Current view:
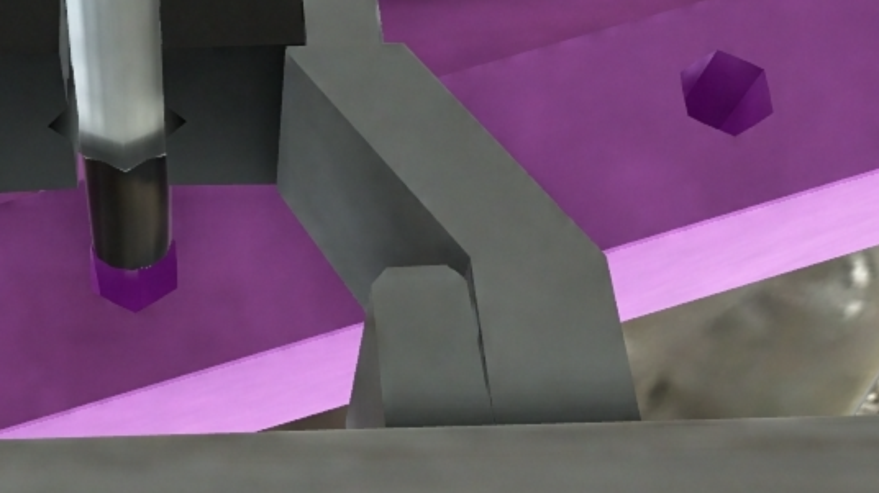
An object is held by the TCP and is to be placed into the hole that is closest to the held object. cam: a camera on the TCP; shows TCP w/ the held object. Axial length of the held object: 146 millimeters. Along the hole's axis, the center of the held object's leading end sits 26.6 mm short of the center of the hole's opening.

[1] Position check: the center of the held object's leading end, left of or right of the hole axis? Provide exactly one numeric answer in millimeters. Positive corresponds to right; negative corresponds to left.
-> 0.0
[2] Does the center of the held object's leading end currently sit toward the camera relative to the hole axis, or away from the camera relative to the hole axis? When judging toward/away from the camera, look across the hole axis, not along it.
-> toward
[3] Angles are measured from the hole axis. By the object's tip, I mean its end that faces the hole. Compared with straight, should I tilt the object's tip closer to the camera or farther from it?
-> Farther from the camera.
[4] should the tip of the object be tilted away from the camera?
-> yes
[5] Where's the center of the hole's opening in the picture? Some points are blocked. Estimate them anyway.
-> (133, 265)
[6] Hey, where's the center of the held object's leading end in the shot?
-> (132, 250)
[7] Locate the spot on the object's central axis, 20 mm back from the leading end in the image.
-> (120, 66)
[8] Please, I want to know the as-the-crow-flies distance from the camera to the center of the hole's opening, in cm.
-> 16.5 cm
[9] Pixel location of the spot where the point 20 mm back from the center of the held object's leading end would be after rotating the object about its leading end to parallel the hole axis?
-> (121, 162)
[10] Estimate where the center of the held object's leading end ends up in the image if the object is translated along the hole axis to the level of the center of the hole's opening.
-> (142, 337)
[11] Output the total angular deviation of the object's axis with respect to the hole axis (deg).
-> 27°
